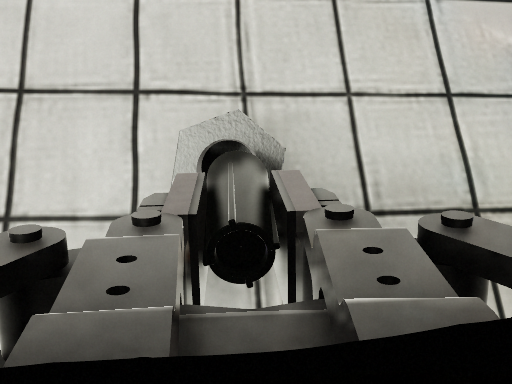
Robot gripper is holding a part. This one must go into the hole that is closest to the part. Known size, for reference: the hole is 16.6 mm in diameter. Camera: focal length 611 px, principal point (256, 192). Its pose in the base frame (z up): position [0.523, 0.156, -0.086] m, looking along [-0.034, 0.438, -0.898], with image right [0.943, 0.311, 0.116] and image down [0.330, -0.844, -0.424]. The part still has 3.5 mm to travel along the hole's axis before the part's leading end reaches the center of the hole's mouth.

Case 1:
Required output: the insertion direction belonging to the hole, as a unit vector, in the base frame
[-0.09, 0.48, -0.87]
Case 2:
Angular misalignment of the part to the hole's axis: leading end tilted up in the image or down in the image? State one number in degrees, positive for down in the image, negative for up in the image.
-18
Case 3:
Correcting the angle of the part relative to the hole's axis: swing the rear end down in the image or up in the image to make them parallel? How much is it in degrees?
up, 18°
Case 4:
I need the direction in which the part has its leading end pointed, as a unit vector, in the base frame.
[-0.20, 0.71, -0.68]
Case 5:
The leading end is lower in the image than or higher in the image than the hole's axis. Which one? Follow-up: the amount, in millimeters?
lower, 2.3 mm
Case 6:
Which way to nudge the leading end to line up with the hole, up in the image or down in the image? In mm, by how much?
up, 2.3 mm
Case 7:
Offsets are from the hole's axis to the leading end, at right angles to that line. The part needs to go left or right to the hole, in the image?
Left
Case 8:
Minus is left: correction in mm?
-2.5 mm
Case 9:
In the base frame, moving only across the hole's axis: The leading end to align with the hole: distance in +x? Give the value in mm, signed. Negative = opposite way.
-3.0
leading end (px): (237, 179)
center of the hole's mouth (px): (227, 170)
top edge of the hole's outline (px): (227, 138)
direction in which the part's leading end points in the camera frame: [-0.05, -0.37, 0.93]
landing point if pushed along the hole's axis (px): (237, 178)
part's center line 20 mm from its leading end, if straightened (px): (238, 183)
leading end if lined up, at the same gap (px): (227, 170)
